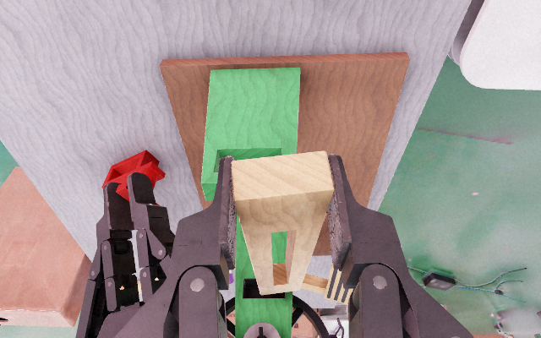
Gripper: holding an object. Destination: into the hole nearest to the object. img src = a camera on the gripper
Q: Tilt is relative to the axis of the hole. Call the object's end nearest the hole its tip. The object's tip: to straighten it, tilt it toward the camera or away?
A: Toward, by 14°.

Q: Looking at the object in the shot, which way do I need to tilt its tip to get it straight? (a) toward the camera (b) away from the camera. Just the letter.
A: a

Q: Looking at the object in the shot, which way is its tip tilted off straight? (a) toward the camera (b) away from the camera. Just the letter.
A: b

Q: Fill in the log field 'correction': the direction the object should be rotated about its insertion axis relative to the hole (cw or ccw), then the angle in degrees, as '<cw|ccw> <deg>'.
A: cw 7

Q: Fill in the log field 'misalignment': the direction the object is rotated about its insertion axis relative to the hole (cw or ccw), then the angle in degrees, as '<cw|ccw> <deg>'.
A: ccw 7

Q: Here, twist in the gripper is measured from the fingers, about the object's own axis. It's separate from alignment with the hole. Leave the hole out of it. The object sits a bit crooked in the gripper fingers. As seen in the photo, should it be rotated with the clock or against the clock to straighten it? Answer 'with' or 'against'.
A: with

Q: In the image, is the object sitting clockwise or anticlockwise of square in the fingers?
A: anticlockwise

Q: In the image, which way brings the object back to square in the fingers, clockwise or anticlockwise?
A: clockwise

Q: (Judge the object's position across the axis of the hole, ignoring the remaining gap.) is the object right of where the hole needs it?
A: yes

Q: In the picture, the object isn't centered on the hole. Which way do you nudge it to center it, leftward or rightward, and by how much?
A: Leftward, 13.7 mm

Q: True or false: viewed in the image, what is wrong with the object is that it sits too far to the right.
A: True
